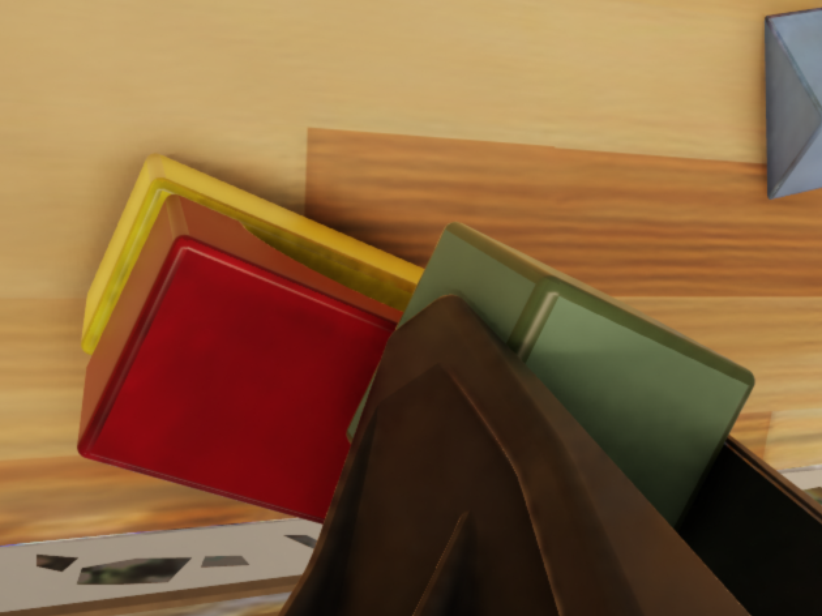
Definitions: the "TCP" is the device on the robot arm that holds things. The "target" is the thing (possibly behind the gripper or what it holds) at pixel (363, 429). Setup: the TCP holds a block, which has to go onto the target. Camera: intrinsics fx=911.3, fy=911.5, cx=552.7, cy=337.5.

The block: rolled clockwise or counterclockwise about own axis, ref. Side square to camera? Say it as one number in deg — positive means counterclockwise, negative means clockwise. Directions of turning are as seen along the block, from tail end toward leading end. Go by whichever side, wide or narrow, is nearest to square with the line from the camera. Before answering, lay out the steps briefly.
Across its leading end, its midline runs from (442, 467) to (543, 263)
Square to the camera, that would run from (415, 454) to (568, 280)
So it's rolled about 17° counterclockwise
So: +17
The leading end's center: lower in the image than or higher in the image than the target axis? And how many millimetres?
Higher, 9.1 mm
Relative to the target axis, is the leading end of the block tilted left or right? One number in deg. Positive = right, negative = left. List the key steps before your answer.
Leading end at (492, 366)
10 mm back along its center line: (523, 394)
If it were straight, that would be at (522, 394)
The difference has a component of 1.9 px right
At about 7.97 px/mm, that's 1.9 / 7.97 = 0.2 mm
Its tail end leans asin(0.2 / 10) = 1° that way, so its leading end points left
So: -1
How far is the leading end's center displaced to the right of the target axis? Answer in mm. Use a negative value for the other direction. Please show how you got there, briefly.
Leading end at (492, 366), target at (363, 429)
Gap along the axis ≈ 7.6 mm
Pushed straight on, it lands at (472, 348)
Its miss has a component of 114.6 px right
Scale that way ≈ 7.39 px/mm
Offset = 114.6 / 7.39 = 15.5 mm
So: +15.5
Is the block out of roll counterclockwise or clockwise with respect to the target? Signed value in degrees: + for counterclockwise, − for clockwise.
0
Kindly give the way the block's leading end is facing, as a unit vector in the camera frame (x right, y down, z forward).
[-0.43, -0.30, 0.85]
